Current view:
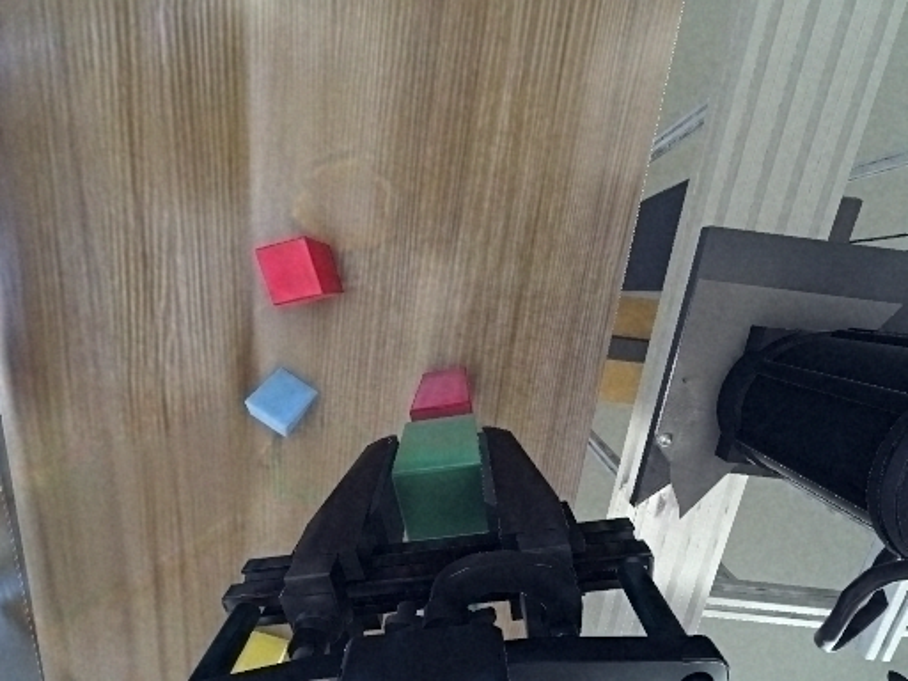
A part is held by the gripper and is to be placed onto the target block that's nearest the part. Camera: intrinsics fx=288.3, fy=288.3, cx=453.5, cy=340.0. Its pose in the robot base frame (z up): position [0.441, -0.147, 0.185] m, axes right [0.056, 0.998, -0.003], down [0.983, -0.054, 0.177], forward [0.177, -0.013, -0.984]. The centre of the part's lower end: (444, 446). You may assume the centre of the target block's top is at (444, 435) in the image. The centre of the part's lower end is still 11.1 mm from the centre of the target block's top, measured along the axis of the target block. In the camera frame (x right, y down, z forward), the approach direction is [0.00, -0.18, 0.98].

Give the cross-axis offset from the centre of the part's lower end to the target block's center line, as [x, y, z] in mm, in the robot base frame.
[0.9, -0.5, 0.0]
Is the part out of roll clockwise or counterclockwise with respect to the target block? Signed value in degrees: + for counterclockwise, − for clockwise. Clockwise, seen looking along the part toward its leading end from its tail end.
0
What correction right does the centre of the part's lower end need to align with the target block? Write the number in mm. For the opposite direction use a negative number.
-0.4
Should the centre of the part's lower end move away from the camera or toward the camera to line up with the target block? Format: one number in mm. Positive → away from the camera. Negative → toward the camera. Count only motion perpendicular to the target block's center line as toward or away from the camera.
1.0
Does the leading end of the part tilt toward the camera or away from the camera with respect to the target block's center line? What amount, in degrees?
Toward, 6 degrees
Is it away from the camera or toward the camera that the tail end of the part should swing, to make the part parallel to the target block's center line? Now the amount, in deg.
Toward, 6 degrees
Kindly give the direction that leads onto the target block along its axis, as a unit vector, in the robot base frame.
[0.00, 0.00, -1.00]
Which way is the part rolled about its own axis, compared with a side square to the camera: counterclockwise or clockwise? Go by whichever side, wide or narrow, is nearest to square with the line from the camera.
Counterclockwise
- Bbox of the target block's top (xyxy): [408, 401, 480, 468]
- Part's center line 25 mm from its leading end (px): (443, 493)
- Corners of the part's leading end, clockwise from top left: (404, 421), (474, 412), (483, 470), (417, 478)
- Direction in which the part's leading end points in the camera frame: [-0.01, -0.29, 0.96]
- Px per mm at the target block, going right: 2.1
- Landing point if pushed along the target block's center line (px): (445, 433)
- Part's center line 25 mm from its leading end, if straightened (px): (442, 486)
